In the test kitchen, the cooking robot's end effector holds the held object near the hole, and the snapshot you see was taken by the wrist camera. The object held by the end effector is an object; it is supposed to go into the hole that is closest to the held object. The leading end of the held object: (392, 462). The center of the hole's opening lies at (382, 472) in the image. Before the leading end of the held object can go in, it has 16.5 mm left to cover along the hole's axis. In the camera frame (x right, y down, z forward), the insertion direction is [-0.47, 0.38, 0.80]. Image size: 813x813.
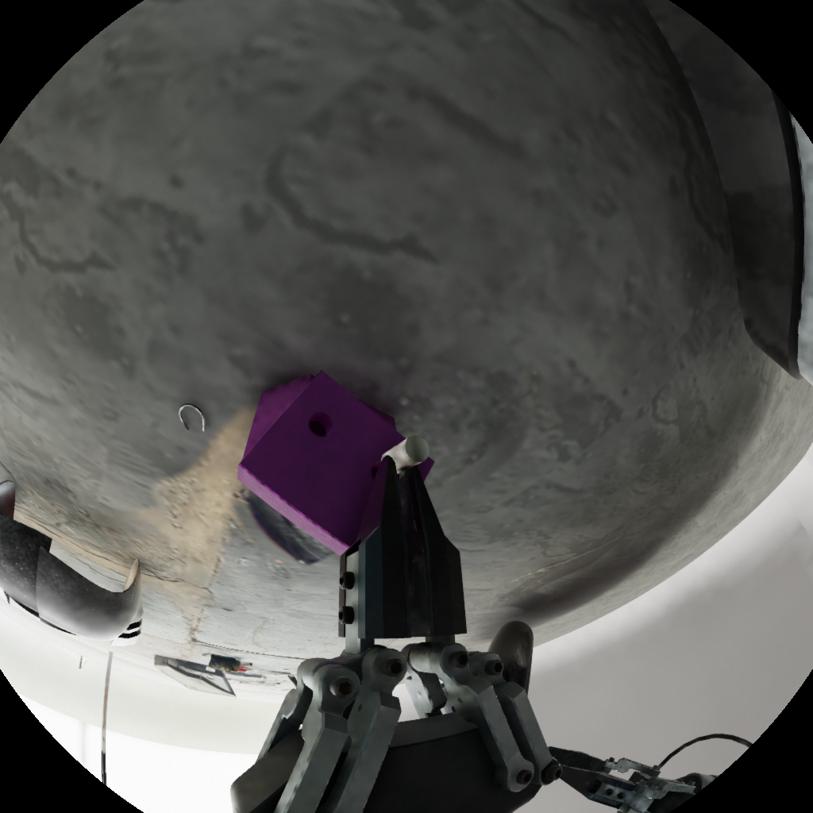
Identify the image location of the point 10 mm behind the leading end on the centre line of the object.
(405, 455)
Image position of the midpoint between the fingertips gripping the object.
(396, 457)
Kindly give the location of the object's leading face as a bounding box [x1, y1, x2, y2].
[380, 450, 403, 474]
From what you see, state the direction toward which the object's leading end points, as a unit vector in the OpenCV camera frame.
[-0.49, 0.39, 0.78]
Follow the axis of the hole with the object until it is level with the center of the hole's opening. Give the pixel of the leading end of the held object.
(374, 472)
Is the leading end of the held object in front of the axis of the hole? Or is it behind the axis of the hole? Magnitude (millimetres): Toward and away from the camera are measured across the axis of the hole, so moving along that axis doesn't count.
in front, 3 mm
